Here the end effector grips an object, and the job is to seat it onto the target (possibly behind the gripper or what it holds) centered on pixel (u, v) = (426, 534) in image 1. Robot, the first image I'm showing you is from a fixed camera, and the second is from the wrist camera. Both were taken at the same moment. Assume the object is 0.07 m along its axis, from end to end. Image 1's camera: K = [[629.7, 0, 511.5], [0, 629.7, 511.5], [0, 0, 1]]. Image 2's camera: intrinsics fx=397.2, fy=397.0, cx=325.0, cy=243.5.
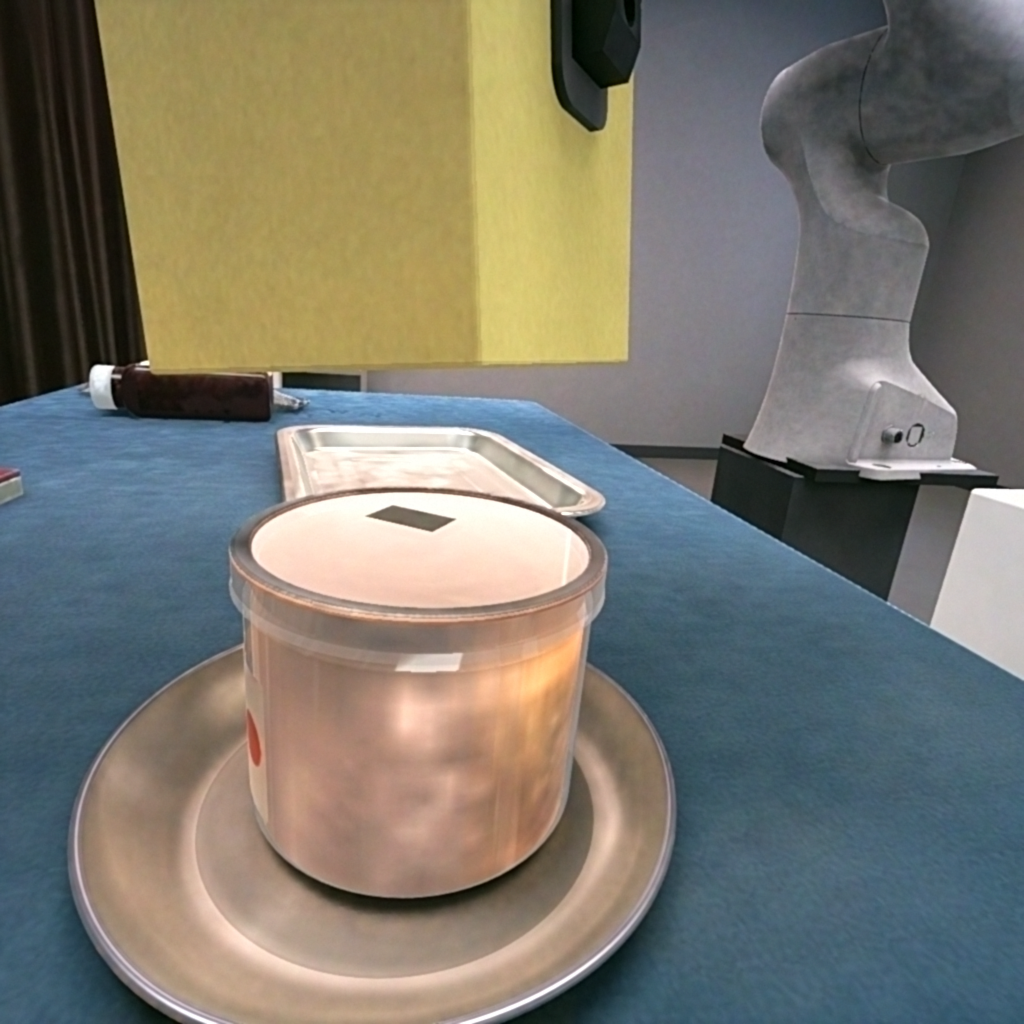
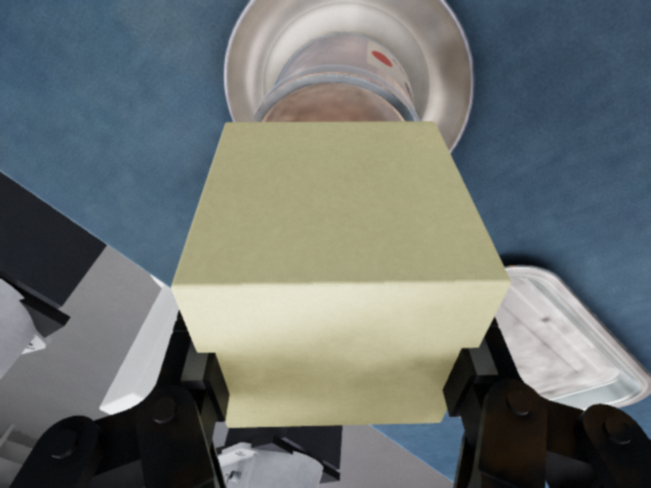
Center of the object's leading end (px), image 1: [417, 368]
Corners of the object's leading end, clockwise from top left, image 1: [148, 374], [386, 368], [628, 363], [481, 368]
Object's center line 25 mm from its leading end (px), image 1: [409, 238]
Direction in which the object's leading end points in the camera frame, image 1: [0.02, 0.97, 0.23]
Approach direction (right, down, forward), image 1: [-0.08, 0.95, 0.30]
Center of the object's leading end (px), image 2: [329, 205]
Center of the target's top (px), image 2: [333, 164]
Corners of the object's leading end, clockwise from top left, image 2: [224, 121], [435, 120], [404, 265], [250, 267]
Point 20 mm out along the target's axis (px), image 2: [329, 188]
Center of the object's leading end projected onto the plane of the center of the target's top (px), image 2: [336, 155]
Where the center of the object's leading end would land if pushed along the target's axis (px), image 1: [410, 538]
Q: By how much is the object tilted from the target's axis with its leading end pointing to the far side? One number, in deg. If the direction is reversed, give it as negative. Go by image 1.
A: -5
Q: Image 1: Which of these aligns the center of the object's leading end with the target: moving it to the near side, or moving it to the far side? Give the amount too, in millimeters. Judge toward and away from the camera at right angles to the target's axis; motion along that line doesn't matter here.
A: Far side, 3.1 mm
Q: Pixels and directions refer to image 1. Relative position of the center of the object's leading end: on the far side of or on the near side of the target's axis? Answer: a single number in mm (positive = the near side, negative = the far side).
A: 3.1
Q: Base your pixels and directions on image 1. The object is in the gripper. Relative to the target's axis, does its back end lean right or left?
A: Left
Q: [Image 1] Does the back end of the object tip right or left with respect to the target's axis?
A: Left
